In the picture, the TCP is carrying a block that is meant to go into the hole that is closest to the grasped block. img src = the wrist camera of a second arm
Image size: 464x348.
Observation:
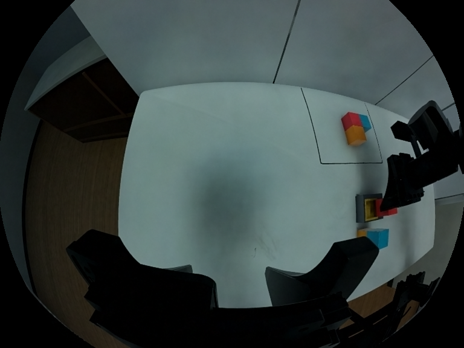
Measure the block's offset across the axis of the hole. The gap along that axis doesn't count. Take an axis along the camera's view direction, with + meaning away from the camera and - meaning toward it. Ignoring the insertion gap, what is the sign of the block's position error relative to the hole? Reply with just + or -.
+
